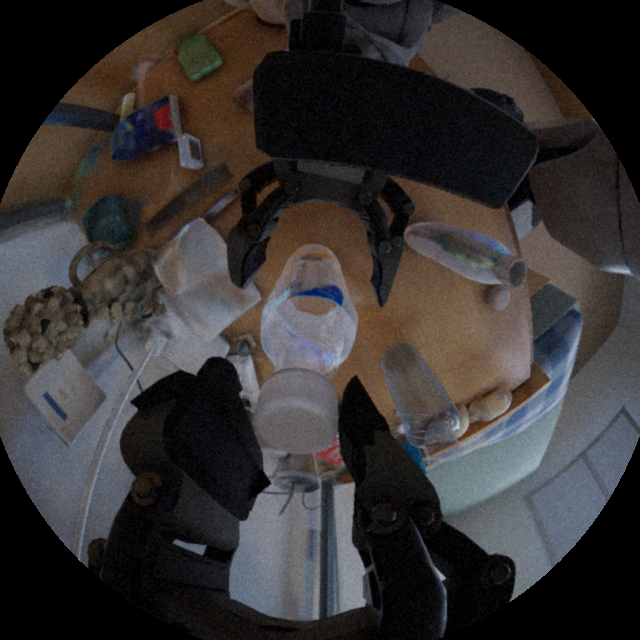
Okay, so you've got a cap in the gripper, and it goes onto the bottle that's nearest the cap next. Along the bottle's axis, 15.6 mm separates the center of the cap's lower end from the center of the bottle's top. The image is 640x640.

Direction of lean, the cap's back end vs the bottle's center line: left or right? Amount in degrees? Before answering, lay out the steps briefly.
Leading end at (298, 398)
10 mm back along its center line: (296, 416)
If it were straight, that would be at (296, 418)
The difference has a component of 0.4 px left
At about 2.84 px/mm, that's 0.4 / 2.84 = 0.1 mm
Its back end leans asin(0.1 / 10) = 1° that way, so its leading end points right
Answer: Left, 1 deg

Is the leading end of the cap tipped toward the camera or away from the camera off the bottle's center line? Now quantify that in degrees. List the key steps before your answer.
Leading end at (298, 398)
10 mm back along its center line: (296, 416)
If it were straight, that would be at (296, 418)
The difference has a component of 1.2 px toward the camera
At about 1.75 px/mm, that's 1.2 / 1.75 = 0.7 mm
Its back end leans asin(0.7 / 10) = 4° that way, so its leading end points away from the camera
Answer: Away, 4 deg

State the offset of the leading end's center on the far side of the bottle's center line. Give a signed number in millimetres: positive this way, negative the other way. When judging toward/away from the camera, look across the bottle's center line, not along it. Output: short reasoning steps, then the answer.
Leading end at (298, 398), bottle at (299, 383)
Gap along the axis ≈ 15.6 mm
Pushed straight on, it lands at (300, 372)
Its miss has a component of 10.3 px toward the camera
Scale that way ≈ 1.68 px/mm
Offset = 10.3 / 1.68 = 6.1 mm
Answer: -6.1
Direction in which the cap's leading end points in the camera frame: [0.00, -0.38, 0.92]
